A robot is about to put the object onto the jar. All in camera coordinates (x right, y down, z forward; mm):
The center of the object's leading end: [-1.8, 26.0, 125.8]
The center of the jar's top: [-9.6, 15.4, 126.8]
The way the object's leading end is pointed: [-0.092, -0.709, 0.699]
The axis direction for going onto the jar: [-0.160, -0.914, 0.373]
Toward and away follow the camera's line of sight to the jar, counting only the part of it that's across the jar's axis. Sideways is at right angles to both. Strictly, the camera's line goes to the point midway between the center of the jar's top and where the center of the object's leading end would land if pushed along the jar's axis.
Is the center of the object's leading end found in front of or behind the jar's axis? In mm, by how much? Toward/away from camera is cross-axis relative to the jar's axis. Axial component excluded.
Behind, 3.0 mm

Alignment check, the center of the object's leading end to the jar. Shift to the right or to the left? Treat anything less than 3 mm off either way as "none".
Left

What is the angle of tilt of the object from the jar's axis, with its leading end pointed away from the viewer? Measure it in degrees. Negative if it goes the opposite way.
22

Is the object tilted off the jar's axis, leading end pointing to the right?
Yes
